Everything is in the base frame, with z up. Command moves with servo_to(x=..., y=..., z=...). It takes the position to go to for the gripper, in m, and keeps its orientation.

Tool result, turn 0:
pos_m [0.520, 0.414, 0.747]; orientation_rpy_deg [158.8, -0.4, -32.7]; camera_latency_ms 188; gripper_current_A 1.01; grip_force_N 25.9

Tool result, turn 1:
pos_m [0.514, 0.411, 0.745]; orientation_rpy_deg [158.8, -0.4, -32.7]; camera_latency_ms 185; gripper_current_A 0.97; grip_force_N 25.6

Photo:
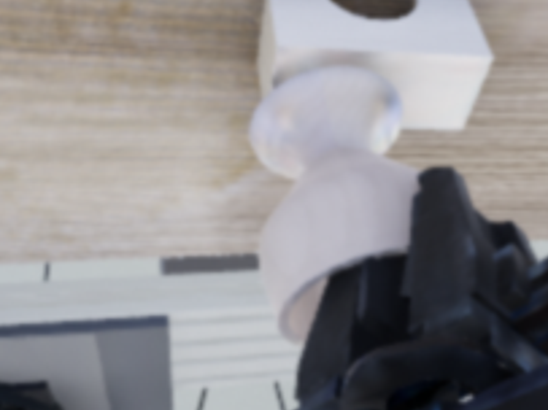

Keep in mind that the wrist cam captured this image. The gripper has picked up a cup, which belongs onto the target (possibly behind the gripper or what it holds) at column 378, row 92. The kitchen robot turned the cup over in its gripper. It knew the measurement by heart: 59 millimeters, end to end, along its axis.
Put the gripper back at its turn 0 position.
servo_to(x=0.520, y=0.414, z=0.747)

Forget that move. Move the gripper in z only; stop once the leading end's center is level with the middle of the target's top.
servo_to(x=0.514, y=0.411, z=0.741)
